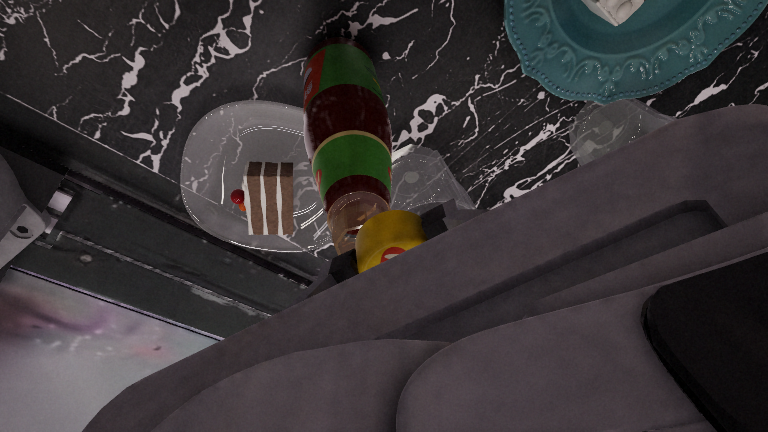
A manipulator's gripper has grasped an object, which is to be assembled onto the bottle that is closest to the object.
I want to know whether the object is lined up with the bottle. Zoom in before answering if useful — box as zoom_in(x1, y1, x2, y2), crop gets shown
zoom_in(300, 130, 480, 310)
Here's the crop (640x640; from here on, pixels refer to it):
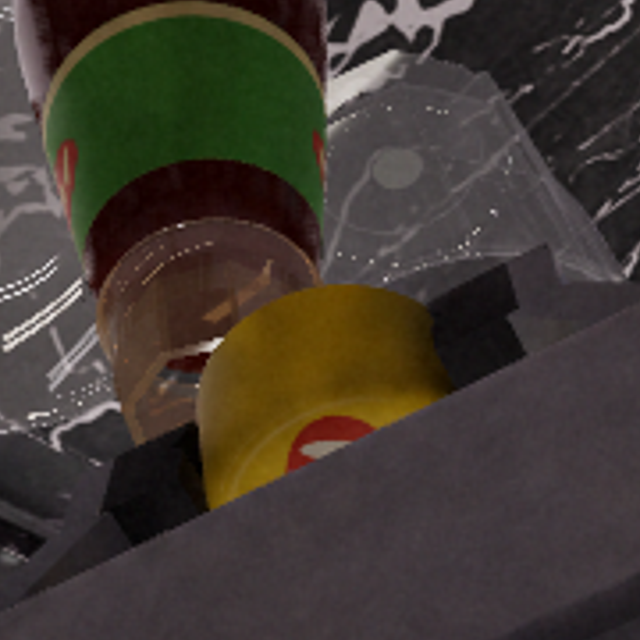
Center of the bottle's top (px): (225, 412)
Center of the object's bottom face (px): (333, 394)
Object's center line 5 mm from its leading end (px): (339, 422)
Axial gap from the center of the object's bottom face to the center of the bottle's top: 0.011 m
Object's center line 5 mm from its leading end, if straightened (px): (340, 425)
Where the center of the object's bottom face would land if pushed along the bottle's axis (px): (319, 332)
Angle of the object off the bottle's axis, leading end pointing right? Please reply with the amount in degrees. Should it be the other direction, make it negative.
0.4
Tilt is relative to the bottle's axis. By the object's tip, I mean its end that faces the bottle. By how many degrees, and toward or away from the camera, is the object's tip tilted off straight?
4.8 degrees, away from the camera.
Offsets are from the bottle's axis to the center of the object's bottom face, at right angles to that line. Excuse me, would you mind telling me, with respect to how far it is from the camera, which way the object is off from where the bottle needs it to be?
Too near the camera
